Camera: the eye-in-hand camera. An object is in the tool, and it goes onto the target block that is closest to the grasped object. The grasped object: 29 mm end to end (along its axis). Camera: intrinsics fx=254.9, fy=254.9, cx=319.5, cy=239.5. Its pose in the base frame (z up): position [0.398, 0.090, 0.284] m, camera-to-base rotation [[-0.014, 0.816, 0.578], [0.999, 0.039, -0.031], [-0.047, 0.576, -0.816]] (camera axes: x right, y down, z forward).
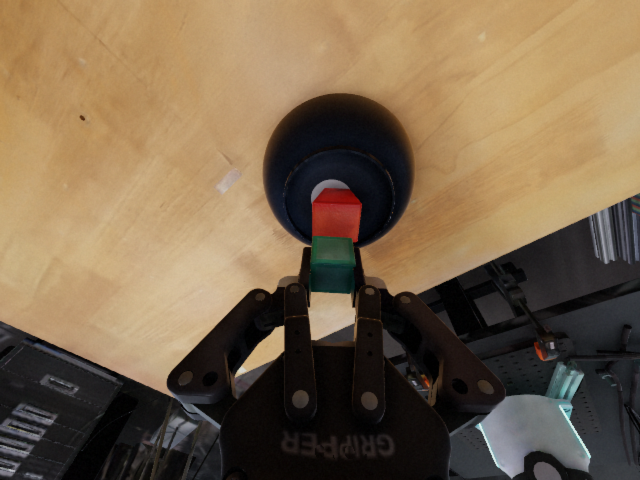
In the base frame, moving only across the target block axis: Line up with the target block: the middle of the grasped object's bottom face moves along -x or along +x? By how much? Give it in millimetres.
-x, 2.9 mm

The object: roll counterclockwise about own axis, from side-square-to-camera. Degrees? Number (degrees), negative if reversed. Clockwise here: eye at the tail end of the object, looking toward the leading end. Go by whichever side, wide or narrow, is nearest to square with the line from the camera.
-5.4

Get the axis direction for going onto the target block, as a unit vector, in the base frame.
[0.00, 0.00, -1.00]

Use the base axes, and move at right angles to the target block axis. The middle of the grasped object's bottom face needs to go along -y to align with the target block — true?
no

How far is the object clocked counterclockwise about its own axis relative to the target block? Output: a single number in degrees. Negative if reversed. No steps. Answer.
-2.3

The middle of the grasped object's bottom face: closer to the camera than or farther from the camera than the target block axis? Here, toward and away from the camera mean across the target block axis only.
farther

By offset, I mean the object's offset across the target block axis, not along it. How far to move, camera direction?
2.8 mm toward the camera.

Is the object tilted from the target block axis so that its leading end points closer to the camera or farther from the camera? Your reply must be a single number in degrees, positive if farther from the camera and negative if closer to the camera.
-1.1
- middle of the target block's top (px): [335, 223]
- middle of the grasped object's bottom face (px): [331, 250]
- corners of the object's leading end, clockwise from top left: [312, 234], [352, 237], [348, 265], [311, 263]
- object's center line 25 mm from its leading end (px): [331, 274]
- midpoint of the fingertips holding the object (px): [331, 257]
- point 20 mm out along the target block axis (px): [336, 237]
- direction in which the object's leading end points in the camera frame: [0.02, -0.59, 0.81]
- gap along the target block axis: 34.1 mm
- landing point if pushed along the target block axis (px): [331, 226]
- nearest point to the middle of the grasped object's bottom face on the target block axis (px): [336, 248]
